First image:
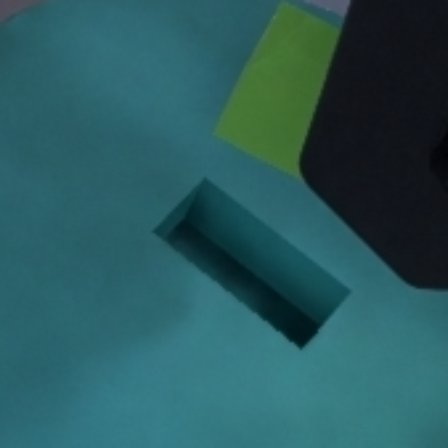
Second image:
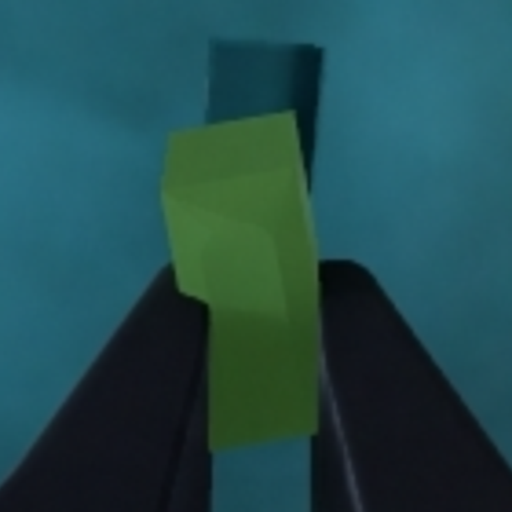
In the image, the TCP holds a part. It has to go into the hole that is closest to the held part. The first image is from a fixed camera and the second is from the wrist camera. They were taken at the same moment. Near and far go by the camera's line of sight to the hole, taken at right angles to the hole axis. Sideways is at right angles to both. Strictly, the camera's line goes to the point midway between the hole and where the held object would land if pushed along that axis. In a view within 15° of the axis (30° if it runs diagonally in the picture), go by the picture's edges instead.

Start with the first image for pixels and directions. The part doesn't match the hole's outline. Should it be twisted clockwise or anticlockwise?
clockwise
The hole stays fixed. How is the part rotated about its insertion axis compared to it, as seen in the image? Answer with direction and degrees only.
counterclockwise 14.6 degrees
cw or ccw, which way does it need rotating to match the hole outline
cw
